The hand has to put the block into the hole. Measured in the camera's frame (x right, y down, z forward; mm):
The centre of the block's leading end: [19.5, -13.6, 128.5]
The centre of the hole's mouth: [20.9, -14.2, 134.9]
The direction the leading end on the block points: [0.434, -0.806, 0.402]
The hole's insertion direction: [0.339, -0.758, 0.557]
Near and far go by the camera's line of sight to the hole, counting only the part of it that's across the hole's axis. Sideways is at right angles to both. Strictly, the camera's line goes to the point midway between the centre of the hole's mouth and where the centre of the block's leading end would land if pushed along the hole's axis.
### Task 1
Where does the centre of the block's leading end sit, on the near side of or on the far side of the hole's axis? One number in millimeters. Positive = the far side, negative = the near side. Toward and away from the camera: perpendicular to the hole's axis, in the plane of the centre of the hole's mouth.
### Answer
-5

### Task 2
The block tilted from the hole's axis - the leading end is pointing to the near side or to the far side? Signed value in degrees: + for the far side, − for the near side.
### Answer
-10

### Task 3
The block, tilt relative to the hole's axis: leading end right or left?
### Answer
right
